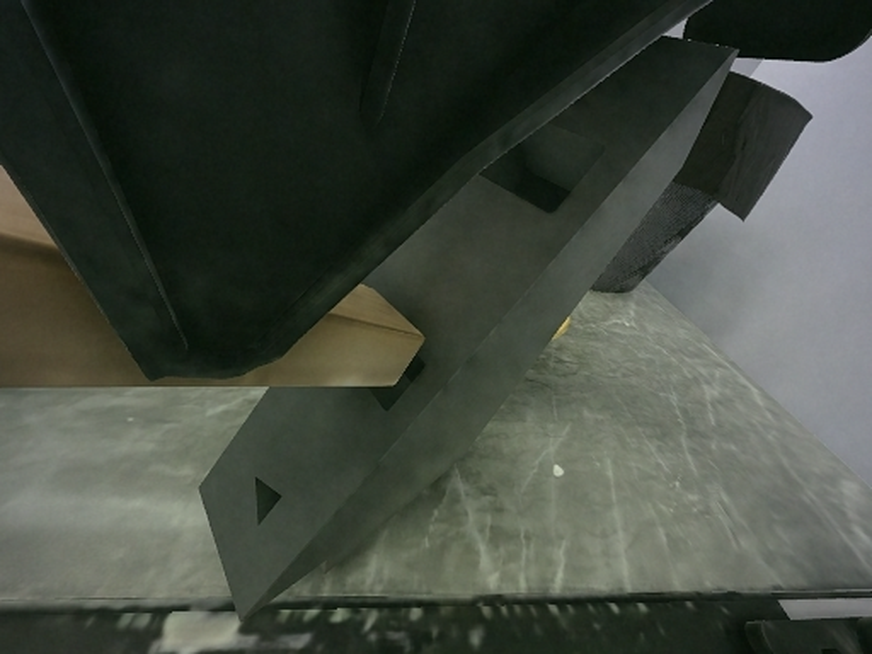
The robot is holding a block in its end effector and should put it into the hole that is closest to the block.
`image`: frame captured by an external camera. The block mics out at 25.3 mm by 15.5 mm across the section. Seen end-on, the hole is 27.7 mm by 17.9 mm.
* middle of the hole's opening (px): (377, 354)
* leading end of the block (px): (384, 334)
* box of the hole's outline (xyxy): [337, 302, 426, 413]
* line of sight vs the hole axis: 38.7 degrees
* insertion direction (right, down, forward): [0.45, 0.15, 0.88]
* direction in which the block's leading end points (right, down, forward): [0.55, 0.17, 0.82]
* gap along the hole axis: 4 mm
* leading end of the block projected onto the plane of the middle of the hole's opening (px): (393, 336)
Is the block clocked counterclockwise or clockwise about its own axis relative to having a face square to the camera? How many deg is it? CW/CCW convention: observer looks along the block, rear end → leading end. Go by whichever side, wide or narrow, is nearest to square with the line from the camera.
clockwise, 26.5 degrees
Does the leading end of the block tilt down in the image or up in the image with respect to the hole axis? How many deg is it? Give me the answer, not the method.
down, 0.6 degrees
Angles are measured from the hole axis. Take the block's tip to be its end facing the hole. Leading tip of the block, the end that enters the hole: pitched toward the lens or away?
Toward the lens
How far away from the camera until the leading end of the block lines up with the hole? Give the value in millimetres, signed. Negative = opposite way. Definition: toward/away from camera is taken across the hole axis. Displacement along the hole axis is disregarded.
4
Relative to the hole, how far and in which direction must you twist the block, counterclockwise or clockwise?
Twist it 4.4° clockwise.
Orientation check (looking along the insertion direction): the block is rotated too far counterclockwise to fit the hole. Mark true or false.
True
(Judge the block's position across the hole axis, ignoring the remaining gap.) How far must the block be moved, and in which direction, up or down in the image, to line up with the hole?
6 mm down
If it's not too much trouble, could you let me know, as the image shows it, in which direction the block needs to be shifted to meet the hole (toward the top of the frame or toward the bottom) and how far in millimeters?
Toward the bottom of the frame, 6 mm
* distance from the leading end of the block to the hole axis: 7 mm
